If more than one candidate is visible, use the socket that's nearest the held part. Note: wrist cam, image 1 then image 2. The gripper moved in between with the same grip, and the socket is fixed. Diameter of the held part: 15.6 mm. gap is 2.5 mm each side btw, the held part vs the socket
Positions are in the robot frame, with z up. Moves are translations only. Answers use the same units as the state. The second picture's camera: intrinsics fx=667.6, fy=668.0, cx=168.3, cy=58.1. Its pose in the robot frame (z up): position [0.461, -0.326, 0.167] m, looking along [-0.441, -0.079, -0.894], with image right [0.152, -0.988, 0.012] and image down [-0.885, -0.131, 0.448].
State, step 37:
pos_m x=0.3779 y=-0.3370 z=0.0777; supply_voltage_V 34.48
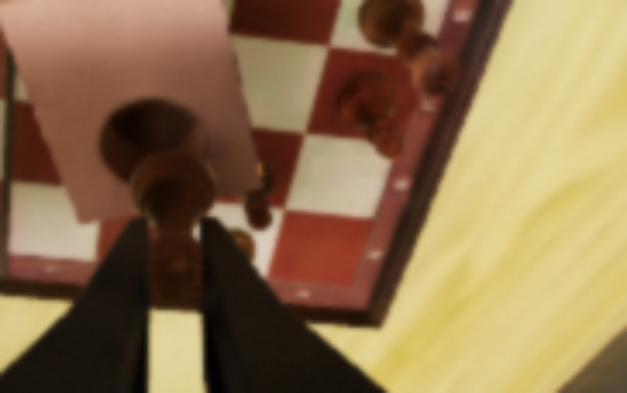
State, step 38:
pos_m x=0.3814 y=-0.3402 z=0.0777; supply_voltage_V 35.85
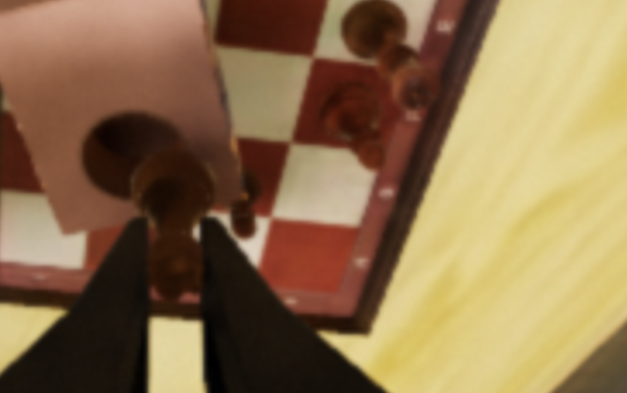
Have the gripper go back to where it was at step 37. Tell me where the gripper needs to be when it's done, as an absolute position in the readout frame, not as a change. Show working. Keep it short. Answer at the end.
Now at x=0.3814 y=-0.3402 z=0.0777
Move by x=-0.0035 y=0.0032 z=0.0000
x: 0.3814 - 0.0035 = 0.3779
y: -0.3402 + 0.0032 = -0.3370
z: 0.0777 + 0.0000 = 0.0777
Final answer: x=0.3779 y=-0.3370 z=0.0777
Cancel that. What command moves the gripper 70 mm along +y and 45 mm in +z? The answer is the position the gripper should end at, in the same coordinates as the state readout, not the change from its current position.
x=0.3814 y=-0.2702 z=0.1227
